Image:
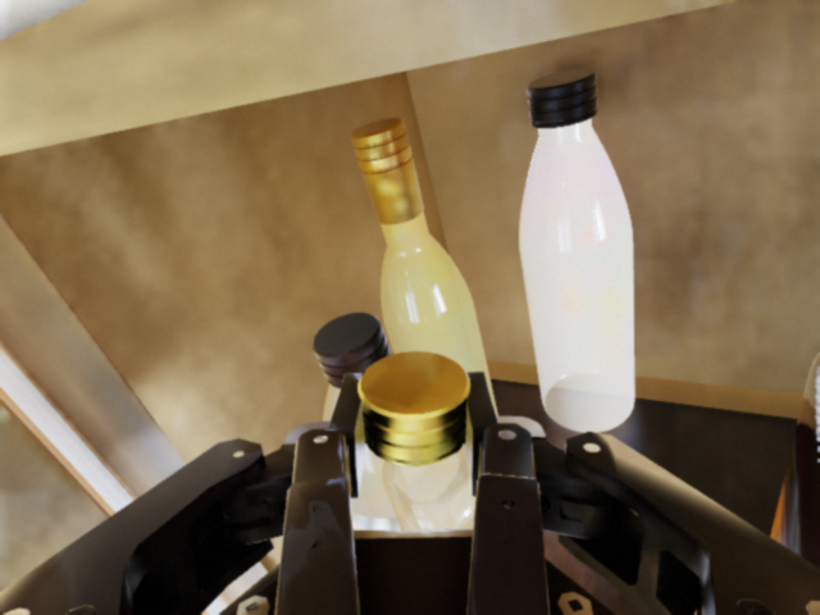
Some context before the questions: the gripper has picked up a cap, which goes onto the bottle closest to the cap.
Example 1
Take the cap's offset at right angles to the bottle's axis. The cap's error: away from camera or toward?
Away from the camera.
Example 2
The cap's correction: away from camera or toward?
Toward the camera.
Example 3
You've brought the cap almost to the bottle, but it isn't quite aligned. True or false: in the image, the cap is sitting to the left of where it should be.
True
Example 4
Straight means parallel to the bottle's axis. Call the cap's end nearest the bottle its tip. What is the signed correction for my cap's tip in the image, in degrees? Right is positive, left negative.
13°
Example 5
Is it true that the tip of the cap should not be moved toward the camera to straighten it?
Yes
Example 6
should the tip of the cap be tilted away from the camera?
yes
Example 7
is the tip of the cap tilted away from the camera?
no
